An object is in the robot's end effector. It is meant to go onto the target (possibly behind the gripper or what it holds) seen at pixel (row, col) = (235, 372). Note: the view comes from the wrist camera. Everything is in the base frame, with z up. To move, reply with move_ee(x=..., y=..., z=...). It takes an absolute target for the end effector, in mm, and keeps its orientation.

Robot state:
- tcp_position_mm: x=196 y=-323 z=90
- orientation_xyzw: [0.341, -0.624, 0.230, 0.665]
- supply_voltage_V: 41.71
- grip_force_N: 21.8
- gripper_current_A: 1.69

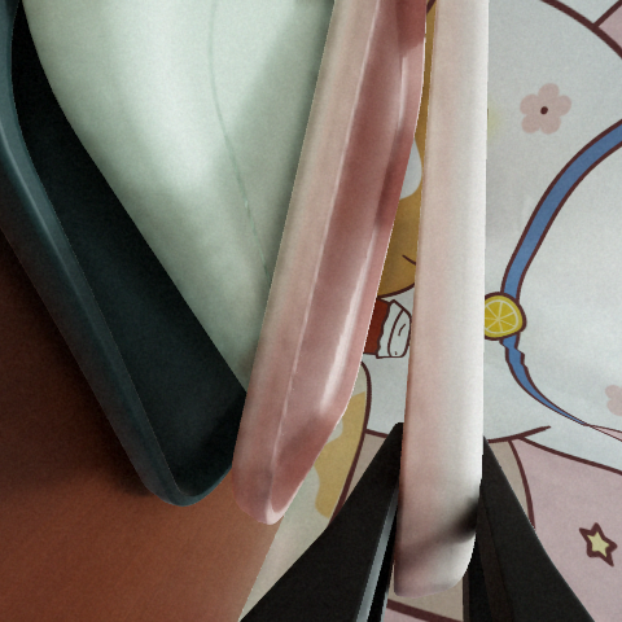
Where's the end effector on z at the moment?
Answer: 90 mm
